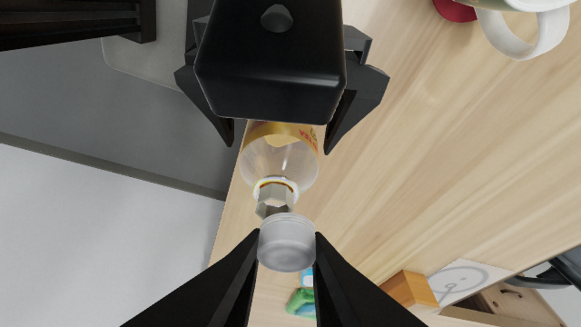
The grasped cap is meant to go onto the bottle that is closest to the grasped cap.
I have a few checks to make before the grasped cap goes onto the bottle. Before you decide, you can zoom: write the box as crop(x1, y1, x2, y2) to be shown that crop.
crop(240, 170, 340, 270)
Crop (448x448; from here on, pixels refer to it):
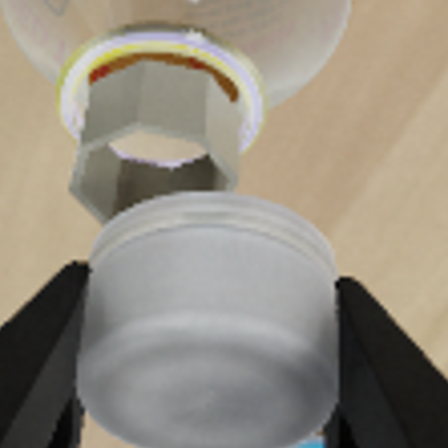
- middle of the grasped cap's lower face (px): (212, 272)
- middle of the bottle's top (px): (153, 185)
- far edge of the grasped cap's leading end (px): (204, 341)
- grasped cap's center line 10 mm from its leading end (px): (209, 350)
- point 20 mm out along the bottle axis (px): (139, 315)
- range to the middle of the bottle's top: 13.1 cm
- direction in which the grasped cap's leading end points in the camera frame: [0.03, -0.60, 0.80]
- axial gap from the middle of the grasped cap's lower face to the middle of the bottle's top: 1.68 cm
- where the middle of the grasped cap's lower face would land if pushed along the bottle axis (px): (216, 165)
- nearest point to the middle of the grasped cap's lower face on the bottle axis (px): (141, 291)
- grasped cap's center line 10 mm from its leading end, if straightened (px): (209, 349)
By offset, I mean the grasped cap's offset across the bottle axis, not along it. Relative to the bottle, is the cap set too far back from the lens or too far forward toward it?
Too far forward toward the lens, 4.8 mm.
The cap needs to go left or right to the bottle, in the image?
Left
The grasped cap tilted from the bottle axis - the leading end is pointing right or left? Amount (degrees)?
right, 0.3°
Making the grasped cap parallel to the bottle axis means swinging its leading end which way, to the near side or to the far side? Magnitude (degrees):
far side, 0.8°
